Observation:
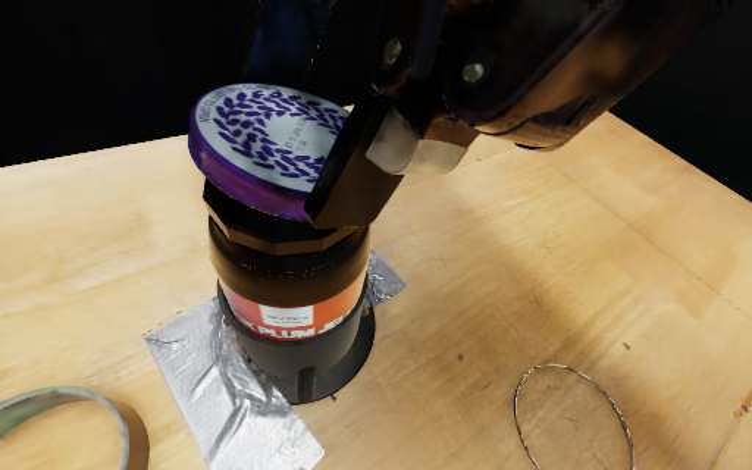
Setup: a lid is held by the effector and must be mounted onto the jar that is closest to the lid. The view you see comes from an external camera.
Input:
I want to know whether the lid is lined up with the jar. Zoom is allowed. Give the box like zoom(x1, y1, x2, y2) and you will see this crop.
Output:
zoom(90, 0, 450, 360)
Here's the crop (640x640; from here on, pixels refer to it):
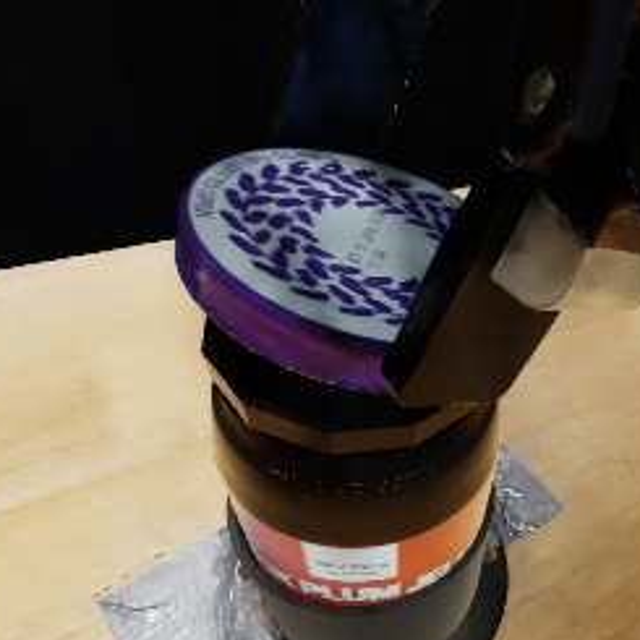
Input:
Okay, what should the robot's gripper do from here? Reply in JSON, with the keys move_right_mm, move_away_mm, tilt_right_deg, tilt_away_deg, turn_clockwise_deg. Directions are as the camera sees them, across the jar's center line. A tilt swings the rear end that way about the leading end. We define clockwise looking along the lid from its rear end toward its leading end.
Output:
{"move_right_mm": -2.8, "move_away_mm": -1.0, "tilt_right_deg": -13, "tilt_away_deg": -5, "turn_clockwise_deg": 0}
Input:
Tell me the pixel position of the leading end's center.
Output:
(371, 275)
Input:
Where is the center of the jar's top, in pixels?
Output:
(359, 317)
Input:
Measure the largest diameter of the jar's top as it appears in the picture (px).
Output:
299
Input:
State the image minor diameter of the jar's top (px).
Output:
199
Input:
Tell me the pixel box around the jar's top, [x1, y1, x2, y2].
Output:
[201, 232, 501, 432]
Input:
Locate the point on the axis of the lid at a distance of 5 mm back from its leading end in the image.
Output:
(376, 254)
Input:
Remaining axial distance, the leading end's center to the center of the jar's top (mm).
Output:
10 mm
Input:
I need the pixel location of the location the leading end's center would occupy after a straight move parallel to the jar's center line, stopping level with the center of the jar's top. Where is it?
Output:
(372, 313)
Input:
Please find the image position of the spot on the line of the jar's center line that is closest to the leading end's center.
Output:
(356, 278)
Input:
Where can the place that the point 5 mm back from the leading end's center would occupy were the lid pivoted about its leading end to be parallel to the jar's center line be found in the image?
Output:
(370, 254)
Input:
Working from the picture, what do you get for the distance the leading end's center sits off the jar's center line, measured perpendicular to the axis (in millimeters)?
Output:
3
